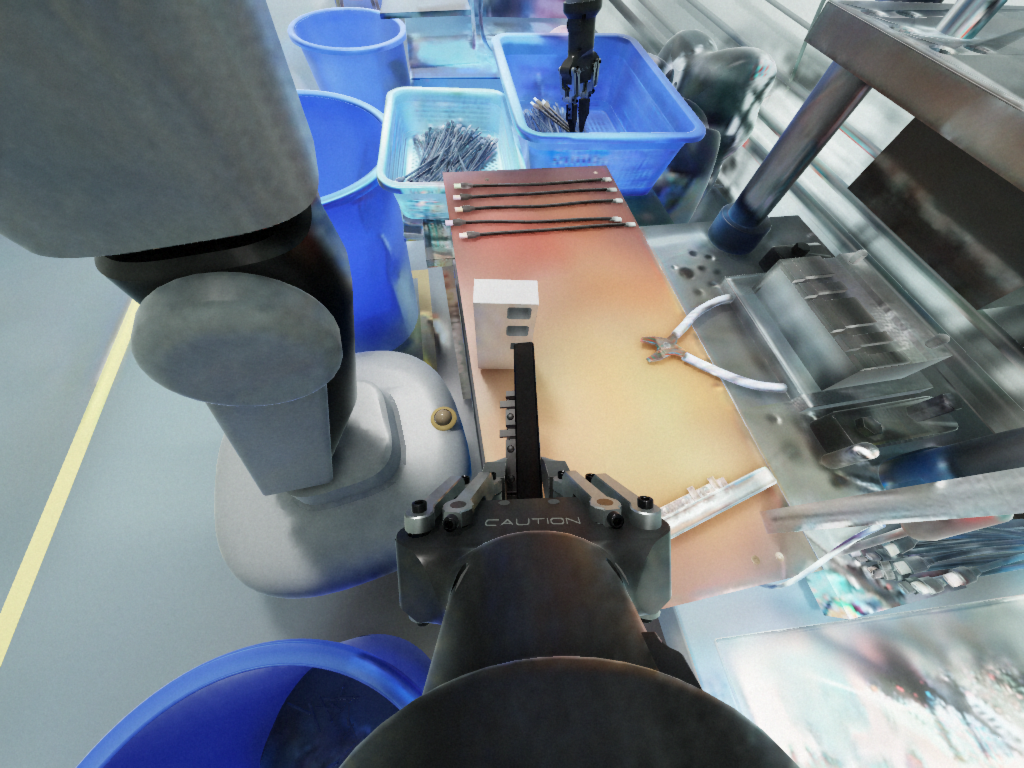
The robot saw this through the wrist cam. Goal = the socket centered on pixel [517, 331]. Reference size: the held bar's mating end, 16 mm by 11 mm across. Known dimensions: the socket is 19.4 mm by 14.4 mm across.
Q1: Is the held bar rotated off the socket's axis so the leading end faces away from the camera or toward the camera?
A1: away
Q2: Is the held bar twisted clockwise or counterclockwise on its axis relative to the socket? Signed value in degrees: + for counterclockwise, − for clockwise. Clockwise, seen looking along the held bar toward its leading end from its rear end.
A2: +10
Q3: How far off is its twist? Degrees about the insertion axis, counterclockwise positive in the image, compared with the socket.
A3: +10
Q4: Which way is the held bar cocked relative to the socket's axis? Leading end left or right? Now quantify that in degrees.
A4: 0°
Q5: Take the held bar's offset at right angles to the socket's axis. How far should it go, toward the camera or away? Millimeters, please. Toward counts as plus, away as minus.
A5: -10.8 mm
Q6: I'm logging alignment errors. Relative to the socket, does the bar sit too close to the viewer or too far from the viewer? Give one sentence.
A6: It sits too close to the viewer.
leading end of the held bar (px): (523, 345)
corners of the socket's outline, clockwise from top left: (506, 325), (529, 326), (527, 336), (506, 335)
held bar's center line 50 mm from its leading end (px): (526, 399)
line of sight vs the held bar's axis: 52°
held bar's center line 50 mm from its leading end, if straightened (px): (525, 401)
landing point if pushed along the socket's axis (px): (523, 323)
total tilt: 3°
